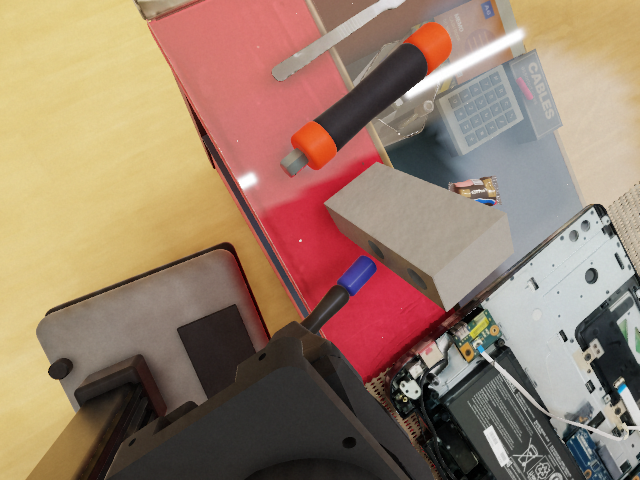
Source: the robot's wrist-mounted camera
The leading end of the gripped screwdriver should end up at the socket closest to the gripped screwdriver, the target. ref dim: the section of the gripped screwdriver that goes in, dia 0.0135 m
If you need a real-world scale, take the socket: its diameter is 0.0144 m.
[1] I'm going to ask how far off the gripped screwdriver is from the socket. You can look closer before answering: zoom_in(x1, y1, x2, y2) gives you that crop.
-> zoom_in(310, 230, 410, 330)
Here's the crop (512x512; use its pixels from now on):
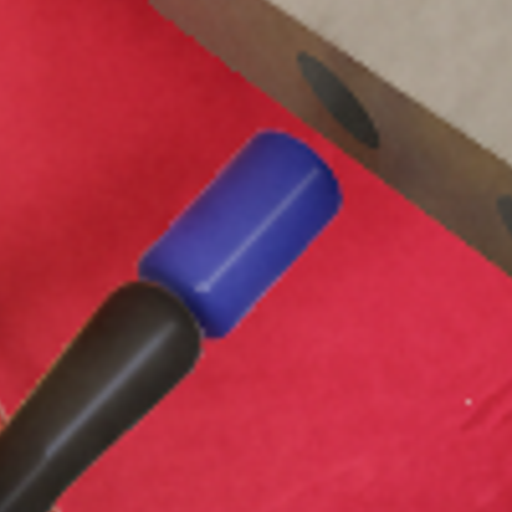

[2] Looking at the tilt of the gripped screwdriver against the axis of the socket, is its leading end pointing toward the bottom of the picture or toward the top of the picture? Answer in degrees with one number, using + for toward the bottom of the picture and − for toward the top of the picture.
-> -7

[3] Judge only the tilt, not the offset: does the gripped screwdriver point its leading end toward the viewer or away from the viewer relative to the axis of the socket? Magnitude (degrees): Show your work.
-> If it were straight, the gripped screwdriver would be seen about 78° from end-on
It's seen about 65° from end-on
Its back end leans 78 - 65 = 13° toward the viewer, so its leading end points away from the viewer
Answer: 13° away

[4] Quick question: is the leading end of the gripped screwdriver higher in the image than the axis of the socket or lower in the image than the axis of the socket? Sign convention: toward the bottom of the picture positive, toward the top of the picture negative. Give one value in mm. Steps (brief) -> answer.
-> Leading end at (303,165), socket at (338,100)
Gap along the axis ≈ 7.4 mm
Pushed straight in, it lands at (350,126)
Its miss has a component of 27.1 px toward the bottom of the picture
Scale that way ≈ 8.6 px/mm
Offset = 27.1 / 8.6 = 3.2 mm
Answer: 3.2

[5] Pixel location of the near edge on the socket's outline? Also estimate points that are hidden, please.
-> (350,90)

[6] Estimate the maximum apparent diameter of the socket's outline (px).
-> 124

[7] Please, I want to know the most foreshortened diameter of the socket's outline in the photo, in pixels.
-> 30

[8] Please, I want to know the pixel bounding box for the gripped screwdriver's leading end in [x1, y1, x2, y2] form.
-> [258, 123, 348, 206]

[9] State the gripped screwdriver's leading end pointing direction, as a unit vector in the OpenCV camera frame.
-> [0.66, -0.65, 0.38]

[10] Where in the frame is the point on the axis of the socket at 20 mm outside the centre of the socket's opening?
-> (207,208)

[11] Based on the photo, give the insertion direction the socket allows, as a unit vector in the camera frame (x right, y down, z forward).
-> [0.77, -0.62, 0.14]
